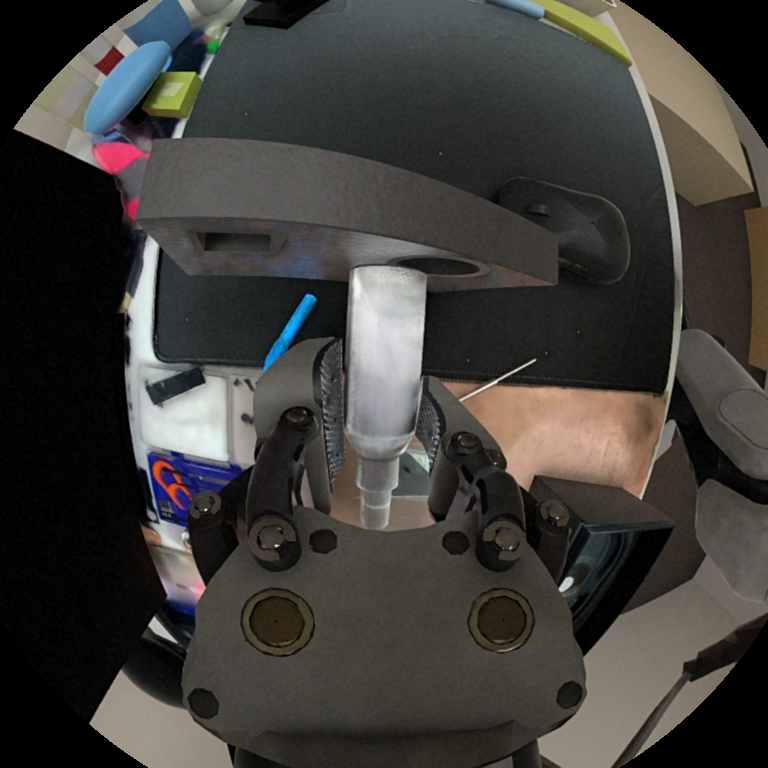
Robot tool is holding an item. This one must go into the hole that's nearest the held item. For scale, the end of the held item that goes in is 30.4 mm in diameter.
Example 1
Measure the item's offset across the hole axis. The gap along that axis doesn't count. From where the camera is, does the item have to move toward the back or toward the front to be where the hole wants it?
front

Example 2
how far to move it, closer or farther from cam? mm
closer, 5.9 mm

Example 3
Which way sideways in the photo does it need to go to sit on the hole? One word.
right

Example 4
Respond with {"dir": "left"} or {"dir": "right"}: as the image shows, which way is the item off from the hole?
{"dir": "left"}

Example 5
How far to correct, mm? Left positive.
-19.3 mm
